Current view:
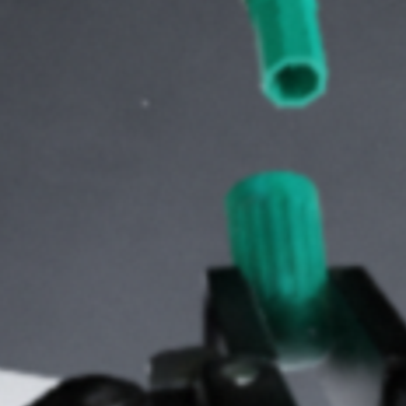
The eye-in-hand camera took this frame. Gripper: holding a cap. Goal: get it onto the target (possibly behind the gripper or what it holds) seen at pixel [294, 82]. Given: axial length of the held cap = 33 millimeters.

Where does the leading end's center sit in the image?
(269, 197)
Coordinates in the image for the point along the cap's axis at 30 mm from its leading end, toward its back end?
(288, 341)
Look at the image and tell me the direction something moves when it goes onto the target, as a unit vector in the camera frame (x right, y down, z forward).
[0.02, -0.77, 0.64]
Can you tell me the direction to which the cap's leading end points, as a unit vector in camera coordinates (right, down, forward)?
[-0.02, -0.85, 0.52]
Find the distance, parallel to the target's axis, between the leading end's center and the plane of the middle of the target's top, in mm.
26.0 mm
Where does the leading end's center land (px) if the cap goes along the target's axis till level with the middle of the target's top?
(258, 105)
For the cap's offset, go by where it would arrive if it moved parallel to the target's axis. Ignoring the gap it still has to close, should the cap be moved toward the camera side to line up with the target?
Yes
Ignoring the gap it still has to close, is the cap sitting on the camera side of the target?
No
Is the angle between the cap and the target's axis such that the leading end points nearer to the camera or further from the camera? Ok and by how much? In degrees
nearer, 9°
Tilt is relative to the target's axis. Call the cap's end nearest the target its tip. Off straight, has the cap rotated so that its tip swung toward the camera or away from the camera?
Toward the camera
